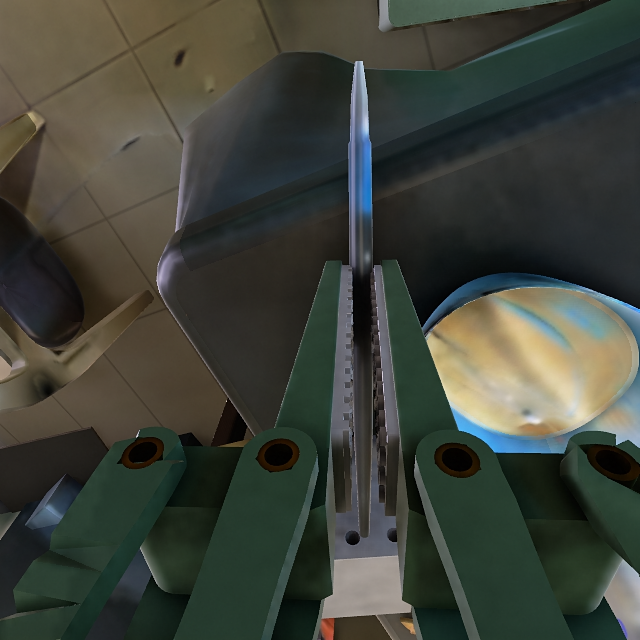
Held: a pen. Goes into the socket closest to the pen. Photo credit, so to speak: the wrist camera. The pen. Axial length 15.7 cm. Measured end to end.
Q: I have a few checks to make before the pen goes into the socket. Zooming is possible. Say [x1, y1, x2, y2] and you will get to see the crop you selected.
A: [310, 460, 420, 570]
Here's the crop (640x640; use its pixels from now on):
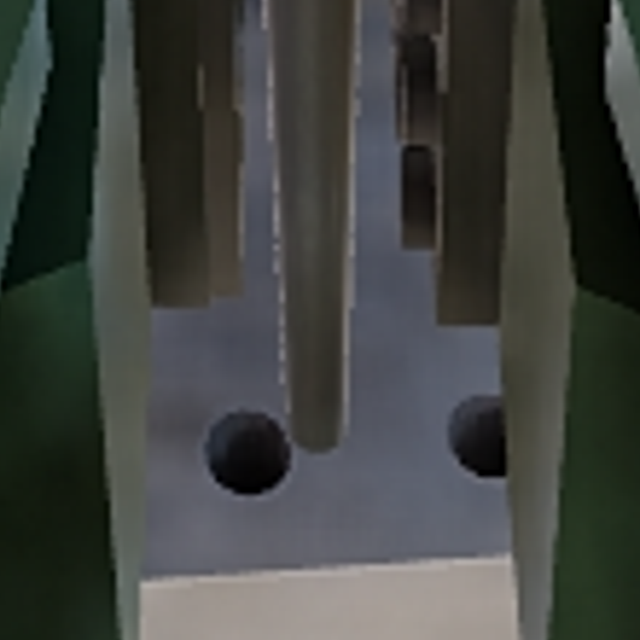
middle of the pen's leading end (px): [316, 438]
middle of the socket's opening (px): [247, 452]
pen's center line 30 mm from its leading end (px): [312, 67]
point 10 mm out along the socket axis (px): [248, 362]
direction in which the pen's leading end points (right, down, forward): [0.05, 0.93, 0.36]
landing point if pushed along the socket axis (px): [314, 488]
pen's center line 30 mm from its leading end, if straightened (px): [324, 140]
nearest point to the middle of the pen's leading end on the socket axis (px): [248, 403]

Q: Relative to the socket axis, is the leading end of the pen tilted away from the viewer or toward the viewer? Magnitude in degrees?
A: toward, 11°

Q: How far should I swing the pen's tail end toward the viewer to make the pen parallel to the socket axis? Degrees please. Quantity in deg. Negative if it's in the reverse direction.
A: 11

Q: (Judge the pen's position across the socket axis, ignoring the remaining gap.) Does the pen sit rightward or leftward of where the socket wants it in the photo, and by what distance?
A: Rightward, 4 mm

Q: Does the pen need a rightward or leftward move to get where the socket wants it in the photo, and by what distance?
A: Leftward, 4 mm

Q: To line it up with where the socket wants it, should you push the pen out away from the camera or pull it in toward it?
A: Push out

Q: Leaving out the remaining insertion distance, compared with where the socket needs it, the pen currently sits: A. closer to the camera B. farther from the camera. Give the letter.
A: A
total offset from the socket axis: 5 mm
